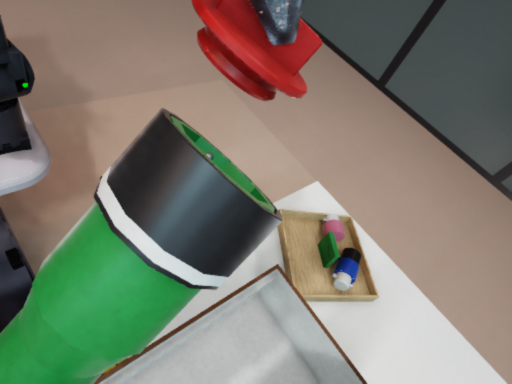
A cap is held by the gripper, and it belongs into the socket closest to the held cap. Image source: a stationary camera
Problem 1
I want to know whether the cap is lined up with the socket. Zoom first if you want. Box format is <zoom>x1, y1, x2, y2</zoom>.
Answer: <zoom>0, 0, 300, 300</zoom>
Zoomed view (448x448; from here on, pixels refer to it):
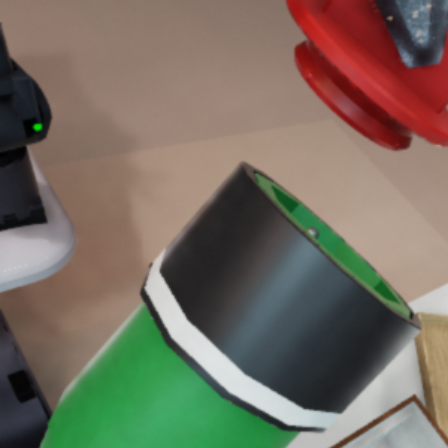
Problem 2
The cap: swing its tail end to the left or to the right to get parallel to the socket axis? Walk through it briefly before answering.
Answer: Leading end at [352, 101]
10 mm back along its center line: [374, 73]
If it were straight, that would be at [376, 75]
The difference has a component of 1.5 px to the left
At about 3.74 px/mm, that's 1.5 / 3.74 = 0.4 mm
Its tail end leans asin(0.4 / 10) = 2° that way, so its leading end points to the right
Answer: Right
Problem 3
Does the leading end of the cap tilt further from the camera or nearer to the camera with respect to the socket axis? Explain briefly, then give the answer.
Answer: If it were straight, the cap would be seen about 98° from end-on
It's seen about 76° from end-on
Its tail end leans 98 - 76 = 22° nearer to the camera, so its leading end points further from the camera
Answer: Further
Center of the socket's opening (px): [337, 245]
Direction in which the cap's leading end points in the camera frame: [-0.64, 0.61, 0.47]
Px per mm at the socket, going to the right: 3.9
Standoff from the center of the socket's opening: 31.5 mm
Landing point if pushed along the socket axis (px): [279, 184]
